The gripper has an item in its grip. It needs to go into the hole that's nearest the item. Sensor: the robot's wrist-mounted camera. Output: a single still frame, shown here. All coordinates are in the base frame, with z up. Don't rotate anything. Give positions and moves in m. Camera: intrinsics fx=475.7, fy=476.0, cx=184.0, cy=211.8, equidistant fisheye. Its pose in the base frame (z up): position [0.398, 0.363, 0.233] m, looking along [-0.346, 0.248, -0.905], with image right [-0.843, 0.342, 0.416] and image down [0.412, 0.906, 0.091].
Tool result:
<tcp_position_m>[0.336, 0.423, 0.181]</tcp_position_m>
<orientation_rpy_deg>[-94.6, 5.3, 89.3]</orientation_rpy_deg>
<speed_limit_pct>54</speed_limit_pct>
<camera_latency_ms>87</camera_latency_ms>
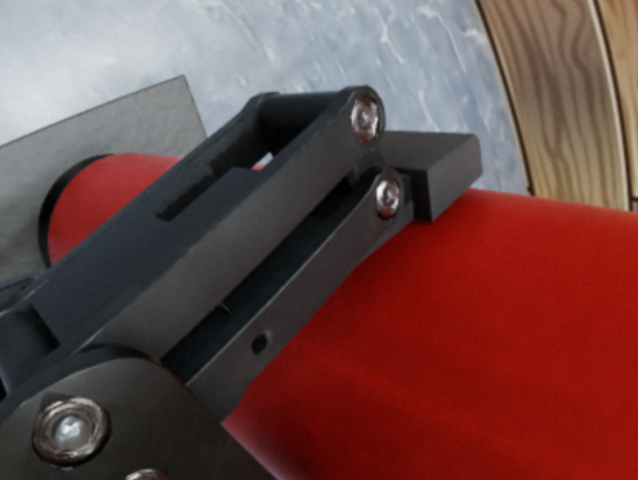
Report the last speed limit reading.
54%
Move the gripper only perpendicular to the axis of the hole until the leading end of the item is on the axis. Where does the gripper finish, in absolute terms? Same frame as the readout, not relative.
[0.336, 0.424, 0.181]
